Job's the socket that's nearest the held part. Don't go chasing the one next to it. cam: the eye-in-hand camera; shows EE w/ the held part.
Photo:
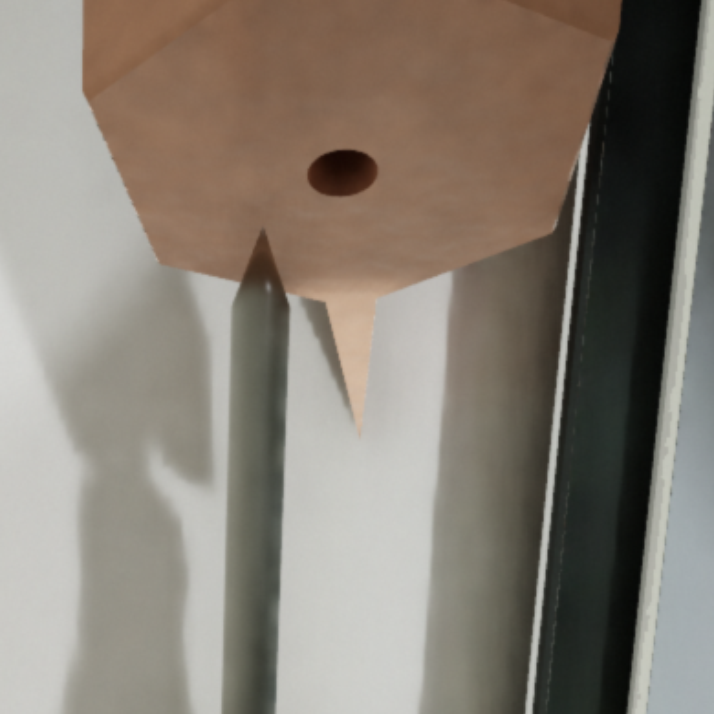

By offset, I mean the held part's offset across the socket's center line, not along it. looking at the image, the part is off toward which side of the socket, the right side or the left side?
the left side
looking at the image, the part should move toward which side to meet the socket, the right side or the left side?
the right side
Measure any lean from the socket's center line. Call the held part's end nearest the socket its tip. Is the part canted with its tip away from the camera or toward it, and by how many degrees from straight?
Tip toward the camera, 2°
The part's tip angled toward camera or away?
toward
